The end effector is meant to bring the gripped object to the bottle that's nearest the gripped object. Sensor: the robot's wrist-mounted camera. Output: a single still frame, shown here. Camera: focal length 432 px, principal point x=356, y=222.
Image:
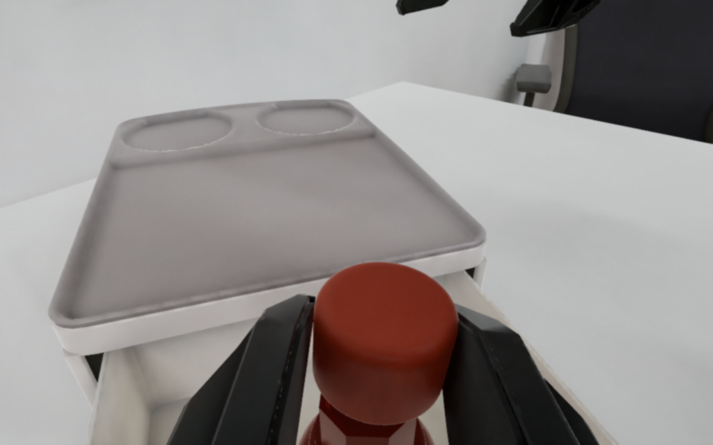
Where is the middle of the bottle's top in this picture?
x=368, y=391

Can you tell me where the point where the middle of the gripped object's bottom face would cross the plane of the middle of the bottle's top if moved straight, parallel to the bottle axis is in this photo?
x=376, y=392

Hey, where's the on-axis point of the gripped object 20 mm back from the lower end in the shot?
x=387, y=302

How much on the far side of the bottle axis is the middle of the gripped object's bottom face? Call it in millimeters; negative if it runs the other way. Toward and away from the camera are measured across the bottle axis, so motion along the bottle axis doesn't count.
0

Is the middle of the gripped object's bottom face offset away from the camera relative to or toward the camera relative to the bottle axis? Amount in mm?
0 mm

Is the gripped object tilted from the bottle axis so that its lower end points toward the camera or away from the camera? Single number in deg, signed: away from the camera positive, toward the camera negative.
0

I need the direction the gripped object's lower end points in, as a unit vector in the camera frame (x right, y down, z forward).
[-0.07, 0.84, 0.54]

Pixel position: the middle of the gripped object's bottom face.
x=377, y=365

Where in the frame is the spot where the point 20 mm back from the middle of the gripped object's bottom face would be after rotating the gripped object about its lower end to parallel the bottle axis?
x=380, y=301

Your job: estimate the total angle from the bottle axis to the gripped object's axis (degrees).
4 degrees
